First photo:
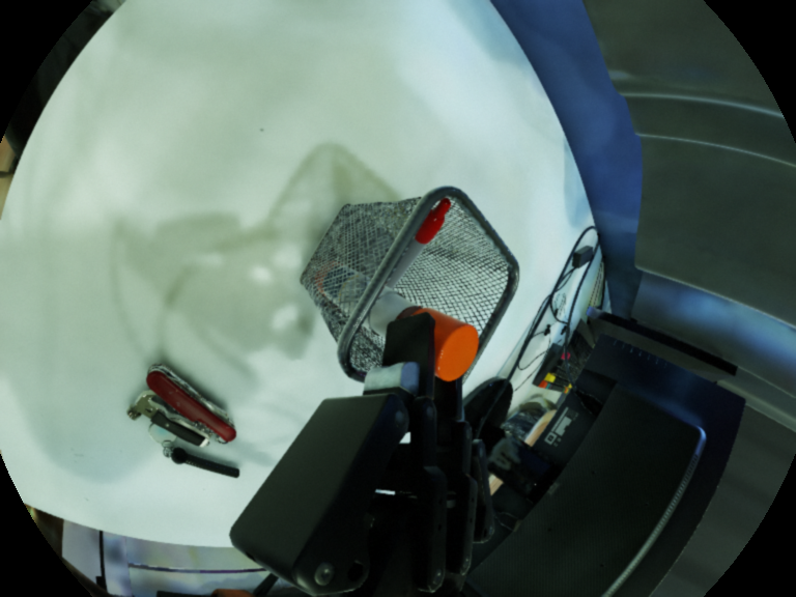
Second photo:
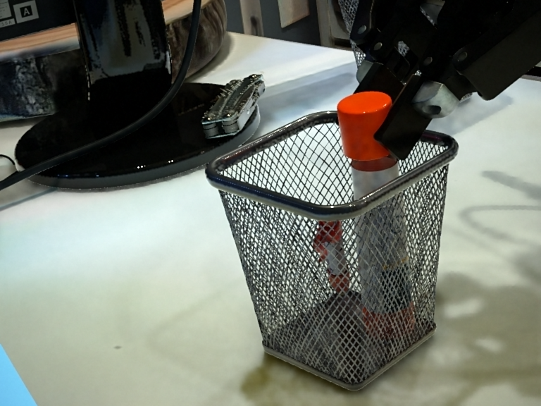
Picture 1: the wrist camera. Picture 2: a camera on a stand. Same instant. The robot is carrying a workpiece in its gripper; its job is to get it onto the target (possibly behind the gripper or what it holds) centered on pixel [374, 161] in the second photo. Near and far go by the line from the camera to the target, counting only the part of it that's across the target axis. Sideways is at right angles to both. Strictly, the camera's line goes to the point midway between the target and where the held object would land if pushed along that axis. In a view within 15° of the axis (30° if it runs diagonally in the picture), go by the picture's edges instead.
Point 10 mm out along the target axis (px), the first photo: [422, 336]
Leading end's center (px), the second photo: [370, 148]
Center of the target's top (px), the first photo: [410, 328]
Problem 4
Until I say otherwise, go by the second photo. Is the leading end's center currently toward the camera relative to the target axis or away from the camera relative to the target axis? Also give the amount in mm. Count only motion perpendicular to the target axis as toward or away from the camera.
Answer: Away, 0.8 mm
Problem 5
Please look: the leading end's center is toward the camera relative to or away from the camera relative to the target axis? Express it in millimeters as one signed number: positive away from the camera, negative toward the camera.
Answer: 0.8
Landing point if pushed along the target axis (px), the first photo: [412, 328]
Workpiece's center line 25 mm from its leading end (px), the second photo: [363, 102]
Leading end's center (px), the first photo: [421, 334]
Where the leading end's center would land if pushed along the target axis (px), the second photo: [371, 161]
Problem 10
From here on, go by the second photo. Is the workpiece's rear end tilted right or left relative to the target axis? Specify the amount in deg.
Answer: Left, 3°
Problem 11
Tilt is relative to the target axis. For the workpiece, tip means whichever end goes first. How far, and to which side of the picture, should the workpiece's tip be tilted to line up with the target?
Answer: 3° to the left
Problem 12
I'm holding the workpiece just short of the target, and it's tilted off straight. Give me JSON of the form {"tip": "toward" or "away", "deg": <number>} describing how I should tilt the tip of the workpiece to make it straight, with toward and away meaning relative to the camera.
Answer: {"tip": "toward", "deg": 3}
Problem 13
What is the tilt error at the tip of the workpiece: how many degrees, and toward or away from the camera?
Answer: 3° away from the camera
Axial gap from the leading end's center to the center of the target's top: 7.0 mm
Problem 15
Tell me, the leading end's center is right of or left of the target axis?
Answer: Left
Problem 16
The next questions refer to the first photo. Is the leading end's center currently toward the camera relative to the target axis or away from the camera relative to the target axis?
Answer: Away
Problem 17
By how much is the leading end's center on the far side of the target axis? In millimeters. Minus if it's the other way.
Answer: 1.5
